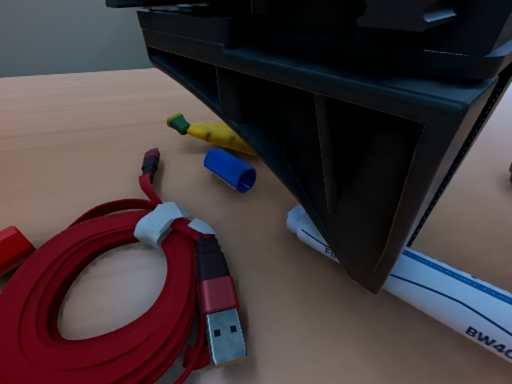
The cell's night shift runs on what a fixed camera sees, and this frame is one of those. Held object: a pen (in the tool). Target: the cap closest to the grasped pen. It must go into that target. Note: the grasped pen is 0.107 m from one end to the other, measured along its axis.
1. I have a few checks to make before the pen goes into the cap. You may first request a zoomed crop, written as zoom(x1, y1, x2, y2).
zoom(200, 150, 310, 260)
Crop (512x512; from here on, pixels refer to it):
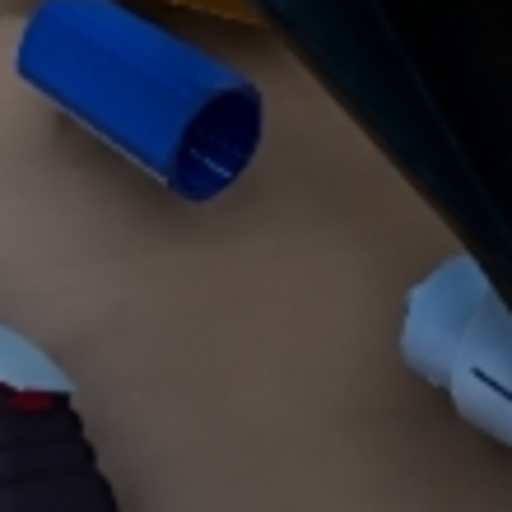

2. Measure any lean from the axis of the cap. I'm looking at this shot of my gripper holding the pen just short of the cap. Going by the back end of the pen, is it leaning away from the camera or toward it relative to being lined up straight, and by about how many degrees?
Toward the camera, 9°

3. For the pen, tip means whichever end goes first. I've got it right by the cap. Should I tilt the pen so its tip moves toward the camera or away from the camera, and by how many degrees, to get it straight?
Tip toward the camera, 9°

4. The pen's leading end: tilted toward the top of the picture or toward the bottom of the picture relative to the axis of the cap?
down

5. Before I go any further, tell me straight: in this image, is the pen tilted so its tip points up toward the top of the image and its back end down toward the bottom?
No

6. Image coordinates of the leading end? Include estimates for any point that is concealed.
(407, 296)

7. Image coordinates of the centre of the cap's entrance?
(217, 143)

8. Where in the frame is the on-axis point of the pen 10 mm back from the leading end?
(479, 333)

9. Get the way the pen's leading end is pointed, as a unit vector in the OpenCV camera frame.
[-0.68, -0.34, 0.65]

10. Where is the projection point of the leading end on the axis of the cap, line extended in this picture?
(417, 271)

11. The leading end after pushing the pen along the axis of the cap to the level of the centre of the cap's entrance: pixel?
(209, 166)
